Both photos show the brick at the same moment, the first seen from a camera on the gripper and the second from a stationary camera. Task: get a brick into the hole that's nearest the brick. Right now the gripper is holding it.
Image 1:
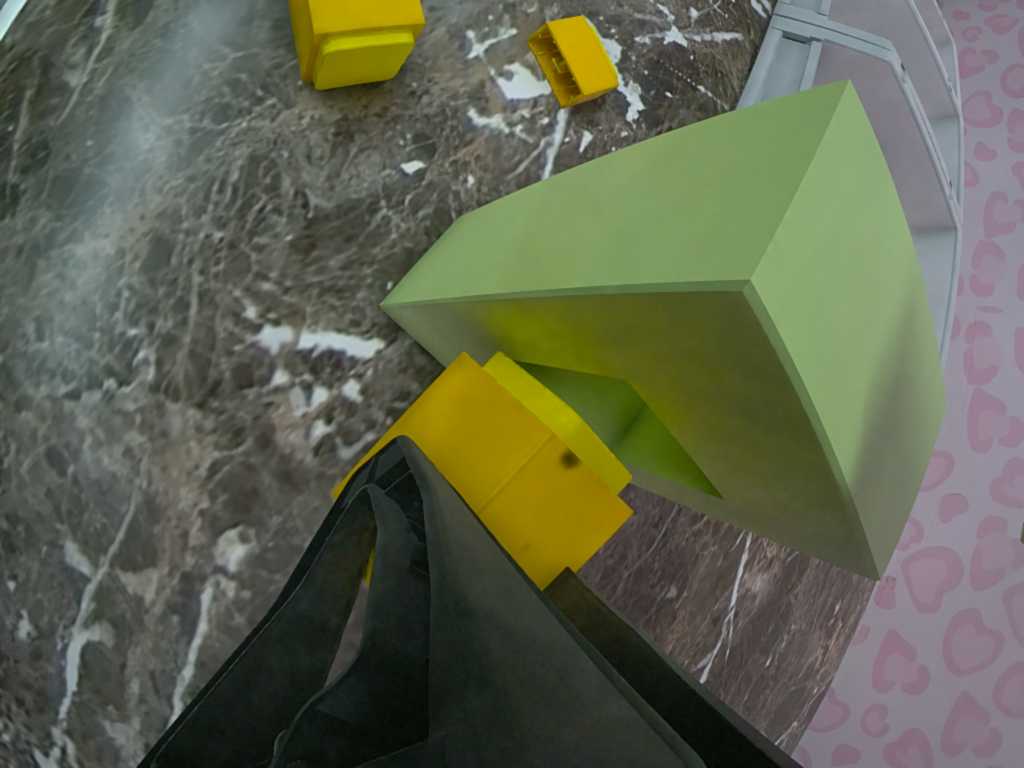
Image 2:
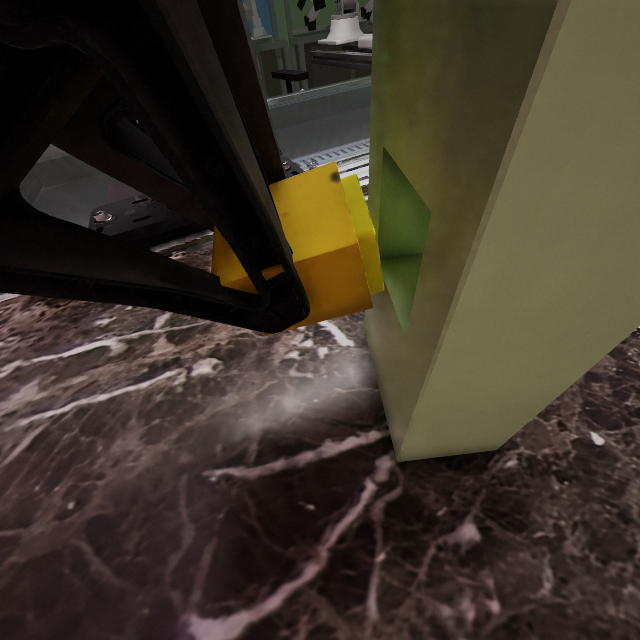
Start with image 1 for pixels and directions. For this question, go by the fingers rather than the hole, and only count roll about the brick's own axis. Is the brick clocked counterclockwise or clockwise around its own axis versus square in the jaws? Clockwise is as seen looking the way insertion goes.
clockwise
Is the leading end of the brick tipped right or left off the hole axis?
right
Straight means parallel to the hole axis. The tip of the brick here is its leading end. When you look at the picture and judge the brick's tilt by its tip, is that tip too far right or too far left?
The tip is too far right.
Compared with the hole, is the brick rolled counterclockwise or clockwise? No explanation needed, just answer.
clockwise
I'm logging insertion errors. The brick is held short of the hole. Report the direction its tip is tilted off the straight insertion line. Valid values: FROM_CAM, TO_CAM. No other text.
TO_CAM
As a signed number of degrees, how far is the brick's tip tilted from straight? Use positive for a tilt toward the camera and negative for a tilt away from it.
+9°
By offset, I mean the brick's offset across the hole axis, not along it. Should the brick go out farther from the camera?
Yes
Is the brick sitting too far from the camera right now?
No
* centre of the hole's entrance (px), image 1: (615, 427)
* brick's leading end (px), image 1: (566, 414)
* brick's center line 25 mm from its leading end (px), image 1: (474, 509)
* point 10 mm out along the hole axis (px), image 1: (586, 469)
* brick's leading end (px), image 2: (371, 234)
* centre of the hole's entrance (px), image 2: (394, 243)
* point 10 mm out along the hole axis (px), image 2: (357, 248)
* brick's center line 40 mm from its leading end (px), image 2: (250, 272)
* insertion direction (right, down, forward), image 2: [0.99, -0.13, -0.02]
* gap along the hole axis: 4.3 mm
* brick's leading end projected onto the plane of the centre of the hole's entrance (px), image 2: (385, 233)
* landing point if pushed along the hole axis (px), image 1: (579, 395)
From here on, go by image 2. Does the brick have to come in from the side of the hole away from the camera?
Yes
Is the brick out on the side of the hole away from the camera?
Yes
